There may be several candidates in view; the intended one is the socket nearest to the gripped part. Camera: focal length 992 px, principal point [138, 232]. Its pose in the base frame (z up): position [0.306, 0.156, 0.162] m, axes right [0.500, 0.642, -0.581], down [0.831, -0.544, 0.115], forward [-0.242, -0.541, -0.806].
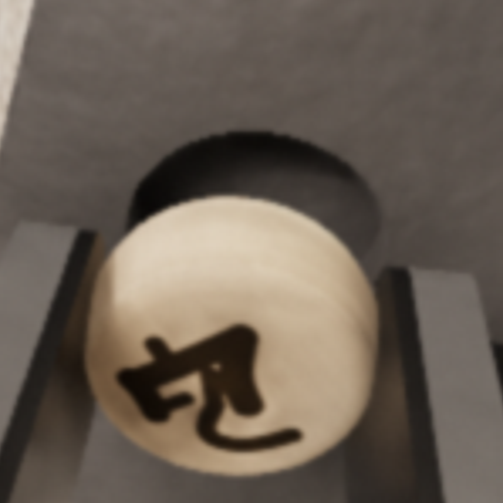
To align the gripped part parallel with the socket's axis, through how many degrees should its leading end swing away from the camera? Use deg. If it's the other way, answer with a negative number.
-1.3

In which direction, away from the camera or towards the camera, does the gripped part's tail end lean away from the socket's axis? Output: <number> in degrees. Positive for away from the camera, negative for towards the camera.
-1.3

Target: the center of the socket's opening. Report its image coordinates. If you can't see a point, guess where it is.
[253, 243]

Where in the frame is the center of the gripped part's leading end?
[233, 298]

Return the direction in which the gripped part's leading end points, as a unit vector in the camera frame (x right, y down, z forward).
[0.13, -0.58, 0.80]

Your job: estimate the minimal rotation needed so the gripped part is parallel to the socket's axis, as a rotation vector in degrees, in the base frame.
[1, 0, -1]

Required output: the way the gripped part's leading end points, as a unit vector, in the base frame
[-0.61, -0.03, -0.79]

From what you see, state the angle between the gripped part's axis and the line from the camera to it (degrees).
39.6

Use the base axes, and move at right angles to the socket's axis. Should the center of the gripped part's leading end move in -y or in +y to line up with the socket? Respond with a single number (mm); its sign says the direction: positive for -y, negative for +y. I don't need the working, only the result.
1

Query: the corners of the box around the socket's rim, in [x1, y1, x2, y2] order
[126, 132, 387, 339]

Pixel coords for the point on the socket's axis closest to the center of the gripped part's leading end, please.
[245, 319]

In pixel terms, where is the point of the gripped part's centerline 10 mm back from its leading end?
[226, 375]

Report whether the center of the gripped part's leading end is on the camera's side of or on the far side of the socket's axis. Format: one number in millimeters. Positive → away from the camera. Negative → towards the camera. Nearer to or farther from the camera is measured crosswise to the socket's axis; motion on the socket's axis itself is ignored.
-2

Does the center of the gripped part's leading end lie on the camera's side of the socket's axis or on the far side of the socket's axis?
Camera's side

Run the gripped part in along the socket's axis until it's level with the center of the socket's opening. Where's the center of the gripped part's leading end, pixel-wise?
[242, 223]

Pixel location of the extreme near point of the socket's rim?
[266, 132]

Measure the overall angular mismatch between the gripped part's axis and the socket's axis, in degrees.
1.7
